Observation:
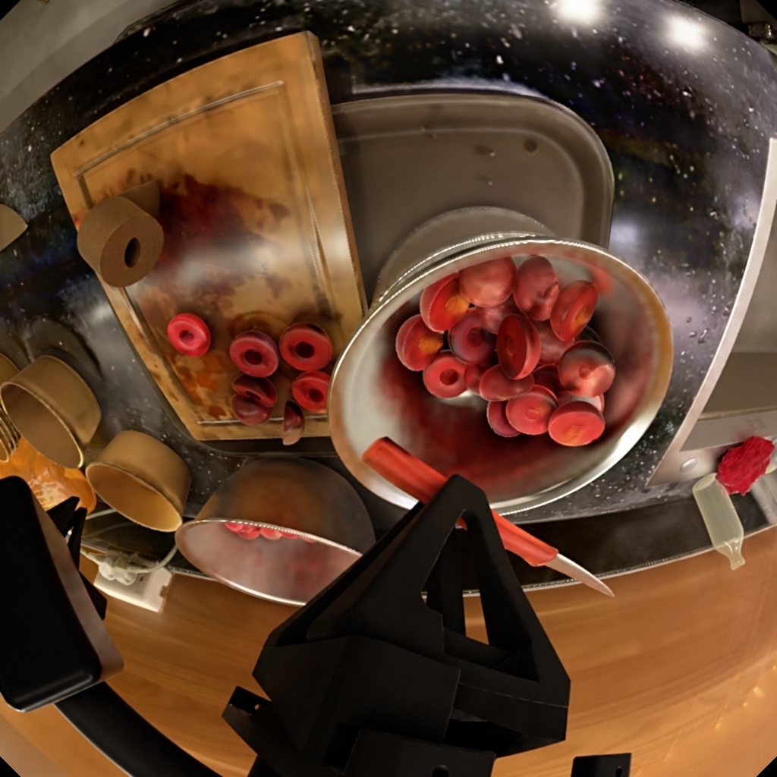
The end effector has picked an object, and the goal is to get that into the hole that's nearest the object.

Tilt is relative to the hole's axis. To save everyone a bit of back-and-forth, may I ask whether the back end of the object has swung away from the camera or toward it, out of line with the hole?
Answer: Away

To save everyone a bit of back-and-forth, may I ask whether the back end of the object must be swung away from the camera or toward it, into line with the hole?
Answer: Toward

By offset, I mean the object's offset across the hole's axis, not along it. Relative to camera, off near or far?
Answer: Near
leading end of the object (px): [369, 447]
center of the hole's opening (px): [132, 253]
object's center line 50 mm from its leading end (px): [476, 518]
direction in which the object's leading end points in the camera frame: [-0.81, -0.58, -0.11]
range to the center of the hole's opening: 20.1 cm
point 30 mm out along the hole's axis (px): [163, 280]
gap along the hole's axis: 148.0 mm
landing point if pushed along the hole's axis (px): [125, 247]
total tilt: 10°
